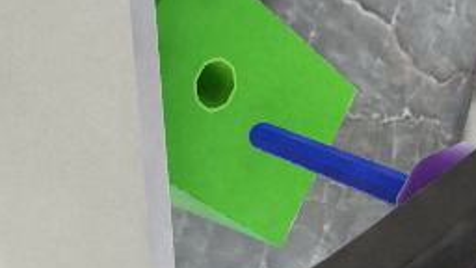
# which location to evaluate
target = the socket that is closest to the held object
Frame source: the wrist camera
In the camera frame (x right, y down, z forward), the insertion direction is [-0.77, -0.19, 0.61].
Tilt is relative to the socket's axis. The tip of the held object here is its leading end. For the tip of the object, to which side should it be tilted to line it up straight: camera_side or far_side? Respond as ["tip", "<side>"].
["tip", "camera_side"]
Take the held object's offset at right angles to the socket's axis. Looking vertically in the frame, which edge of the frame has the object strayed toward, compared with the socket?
The bottom edge
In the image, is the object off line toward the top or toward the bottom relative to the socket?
Toward the bottom
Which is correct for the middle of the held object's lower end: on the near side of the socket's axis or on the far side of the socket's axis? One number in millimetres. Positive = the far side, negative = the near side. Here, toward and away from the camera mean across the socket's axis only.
-7.9
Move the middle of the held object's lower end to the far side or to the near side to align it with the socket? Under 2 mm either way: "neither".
far side
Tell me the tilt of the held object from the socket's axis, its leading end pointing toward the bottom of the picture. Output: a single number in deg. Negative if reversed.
-3
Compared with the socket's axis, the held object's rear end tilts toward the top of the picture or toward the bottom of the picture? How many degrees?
down, 3°
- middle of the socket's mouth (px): (215, 84)
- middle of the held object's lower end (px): (255, 133)
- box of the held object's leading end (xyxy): [244, 120, 265, 145]
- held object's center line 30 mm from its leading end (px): (364, 176)
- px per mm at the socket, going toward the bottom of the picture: 5.0
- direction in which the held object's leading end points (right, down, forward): [-0.66, -0.21, 0.72]
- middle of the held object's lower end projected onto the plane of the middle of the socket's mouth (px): (176, 110)
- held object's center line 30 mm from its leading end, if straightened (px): (384, 171)
